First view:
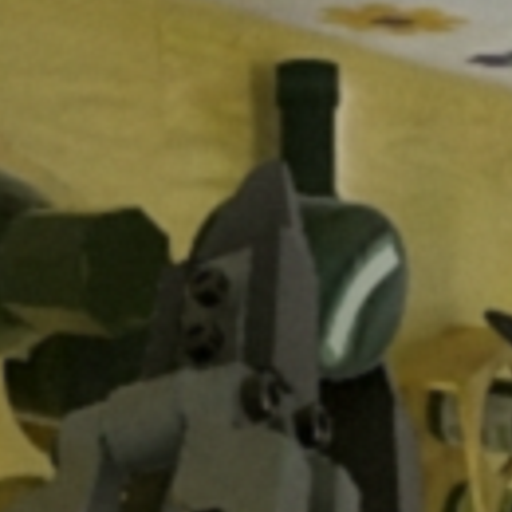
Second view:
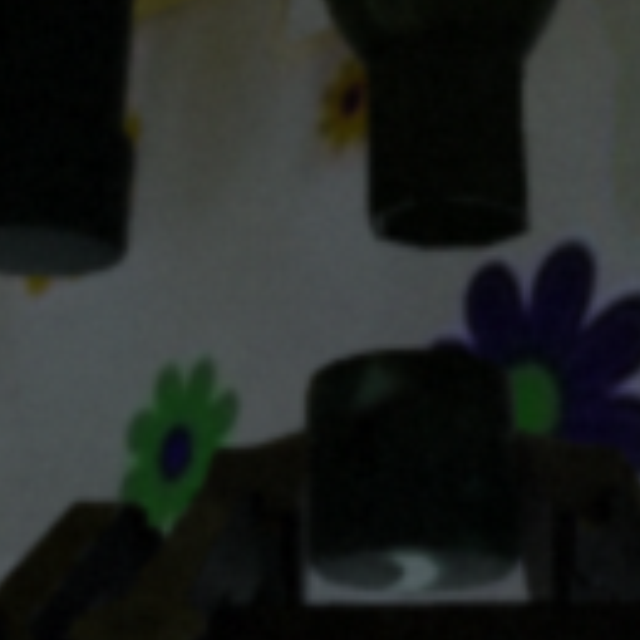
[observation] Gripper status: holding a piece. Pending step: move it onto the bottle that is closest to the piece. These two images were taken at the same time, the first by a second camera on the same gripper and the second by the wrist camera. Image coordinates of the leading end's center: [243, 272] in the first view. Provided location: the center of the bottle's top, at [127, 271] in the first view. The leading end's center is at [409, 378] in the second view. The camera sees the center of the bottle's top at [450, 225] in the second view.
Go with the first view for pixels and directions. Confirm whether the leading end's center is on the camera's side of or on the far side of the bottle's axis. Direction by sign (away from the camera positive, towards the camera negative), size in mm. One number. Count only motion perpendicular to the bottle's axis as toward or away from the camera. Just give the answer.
9.2

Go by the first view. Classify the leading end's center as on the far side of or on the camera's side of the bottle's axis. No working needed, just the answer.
Far side

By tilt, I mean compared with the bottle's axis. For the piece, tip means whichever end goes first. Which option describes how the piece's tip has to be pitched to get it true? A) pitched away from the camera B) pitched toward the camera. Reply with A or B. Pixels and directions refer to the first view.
B

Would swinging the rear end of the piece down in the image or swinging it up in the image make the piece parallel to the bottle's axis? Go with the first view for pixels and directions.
Up
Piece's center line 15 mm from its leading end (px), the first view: [301, 282]
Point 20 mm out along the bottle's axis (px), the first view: [201, 274]
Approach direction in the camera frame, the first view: [-0.81, -0.04, 0.59]
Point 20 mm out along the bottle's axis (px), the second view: [454, 353]
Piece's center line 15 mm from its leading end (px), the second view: [412, 476]
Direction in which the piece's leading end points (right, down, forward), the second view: [0.00, -0.85, 0.53]
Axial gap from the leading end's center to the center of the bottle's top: 22.3 mm
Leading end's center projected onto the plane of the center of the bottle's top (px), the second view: [406, 238]
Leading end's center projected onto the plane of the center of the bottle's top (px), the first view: [161, 268]

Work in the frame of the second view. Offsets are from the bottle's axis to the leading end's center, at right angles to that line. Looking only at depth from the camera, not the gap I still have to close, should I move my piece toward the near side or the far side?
Toward the near side.

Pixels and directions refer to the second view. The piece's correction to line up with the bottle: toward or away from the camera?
Toward
